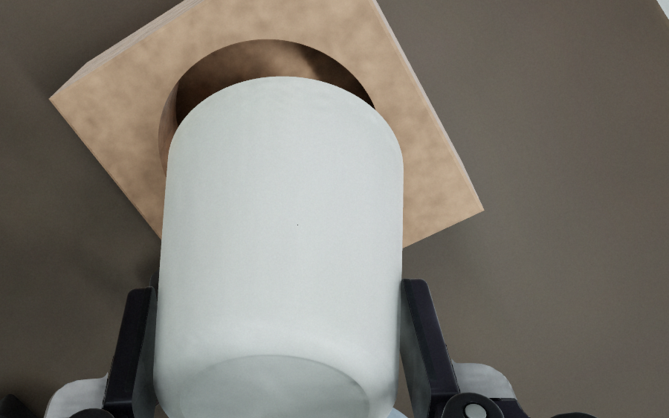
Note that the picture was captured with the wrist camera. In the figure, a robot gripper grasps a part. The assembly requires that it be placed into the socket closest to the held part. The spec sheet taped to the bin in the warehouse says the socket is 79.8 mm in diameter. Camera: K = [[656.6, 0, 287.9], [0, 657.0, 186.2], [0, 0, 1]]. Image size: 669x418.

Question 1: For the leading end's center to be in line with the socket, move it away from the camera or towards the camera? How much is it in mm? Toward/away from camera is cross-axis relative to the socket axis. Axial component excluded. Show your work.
Leading end at x=285, y=175, socket at x=269, y=150
Gap along the axis ≈ 22.0 mm
Pushed straight in, it lands at x=287, y=148
Its miss has a component of 4.1 px towards the camera
Scale that way ≈ 2.56 px/mm
Offset = 4.1 / 2.56 = 1.6 mm
Answer: away, 1.6 mm
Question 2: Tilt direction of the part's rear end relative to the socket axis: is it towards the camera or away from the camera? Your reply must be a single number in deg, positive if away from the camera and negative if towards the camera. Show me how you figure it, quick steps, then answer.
Leading end at x=285, y=175
50 mm back along its center line: x=279, y=297
If it were straight, that would be at x=277, y=262
The difference has a component of 37.8 px away from the camera
At about 3.12 px/mm, that's 37.8 / 3.12 = 12.1 mm
Its rear end leans asin(12.1 / 50) = 14° that way, so its leading end points towards the camera
Answer: +14
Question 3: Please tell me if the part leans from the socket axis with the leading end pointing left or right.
left
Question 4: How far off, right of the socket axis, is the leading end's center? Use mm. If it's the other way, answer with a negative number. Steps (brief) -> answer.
Leading end at x=285, y=175, socket at x=269, y=150
Gap along the axis ≈ 22.0 mm
Pushed straight in, it lands at x=287, y=148
Its miss has a component of 17.6 px right
Scale that way ≈ 2.81 px/mm
Offset = 17.6 / 2.81 = 6.3 mm
Answer: +6.3
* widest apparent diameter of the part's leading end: 235 px
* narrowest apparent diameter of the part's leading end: 178 px
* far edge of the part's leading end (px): x=273, y=254
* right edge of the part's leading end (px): x=400, y=186
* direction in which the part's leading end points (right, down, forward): [0.03, -0.66, 0.75]
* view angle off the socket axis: 25 degrees
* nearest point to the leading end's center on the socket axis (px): x=265, y=177
